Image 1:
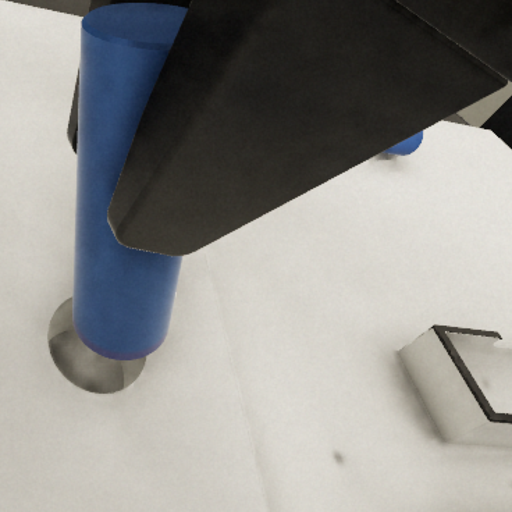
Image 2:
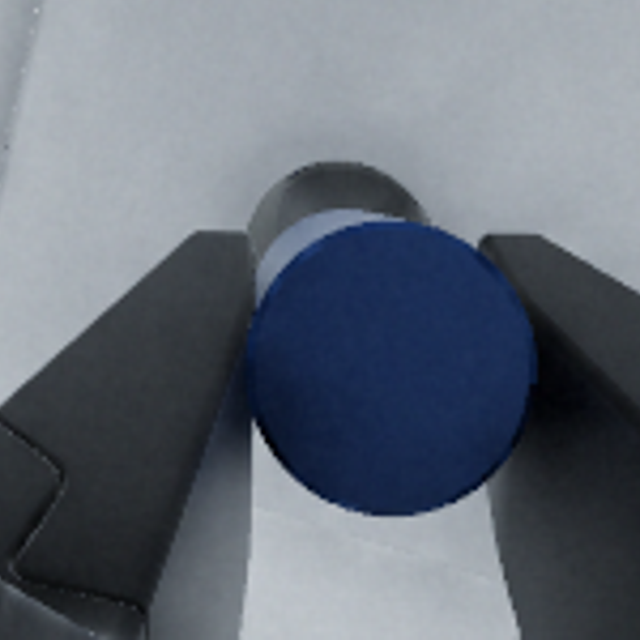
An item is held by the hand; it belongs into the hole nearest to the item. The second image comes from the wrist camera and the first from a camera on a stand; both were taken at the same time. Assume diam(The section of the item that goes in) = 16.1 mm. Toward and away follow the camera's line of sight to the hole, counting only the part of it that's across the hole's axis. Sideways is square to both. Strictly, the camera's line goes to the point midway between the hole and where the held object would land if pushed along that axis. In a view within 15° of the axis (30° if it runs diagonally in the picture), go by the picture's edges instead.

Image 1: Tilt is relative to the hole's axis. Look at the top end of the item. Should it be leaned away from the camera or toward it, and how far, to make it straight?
Toward the camera, 3 degrees

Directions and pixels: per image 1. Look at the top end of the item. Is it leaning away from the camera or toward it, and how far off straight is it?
Away from the camera, 3 degrees

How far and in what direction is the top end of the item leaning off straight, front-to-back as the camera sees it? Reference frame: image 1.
3° away from the camera

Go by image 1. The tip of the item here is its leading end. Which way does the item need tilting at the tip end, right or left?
Left

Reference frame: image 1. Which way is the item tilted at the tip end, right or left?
Right

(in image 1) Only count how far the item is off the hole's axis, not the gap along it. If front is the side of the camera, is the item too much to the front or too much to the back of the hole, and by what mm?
Too much to the back, 3 mm.

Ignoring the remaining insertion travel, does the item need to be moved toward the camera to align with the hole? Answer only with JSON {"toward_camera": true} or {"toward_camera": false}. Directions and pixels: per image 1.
{"toward_camera": true}

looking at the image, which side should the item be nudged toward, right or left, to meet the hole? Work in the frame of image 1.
left

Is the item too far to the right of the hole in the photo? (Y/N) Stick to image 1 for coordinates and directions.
Y

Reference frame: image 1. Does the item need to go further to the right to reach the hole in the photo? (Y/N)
N
